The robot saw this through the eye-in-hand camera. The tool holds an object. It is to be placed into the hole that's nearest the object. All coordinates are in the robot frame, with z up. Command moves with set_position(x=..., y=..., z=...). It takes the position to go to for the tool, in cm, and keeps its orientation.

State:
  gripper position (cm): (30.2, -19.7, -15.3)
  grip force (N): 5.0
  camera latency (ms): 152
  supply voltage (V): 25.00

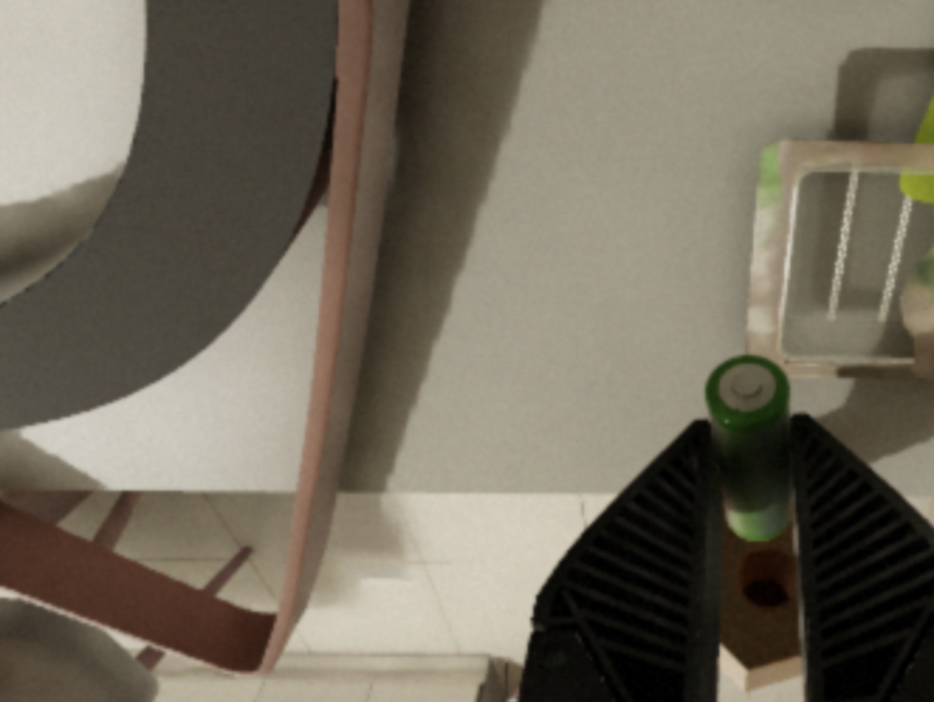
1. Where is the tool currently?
(30.2, -19.7, -15.3)
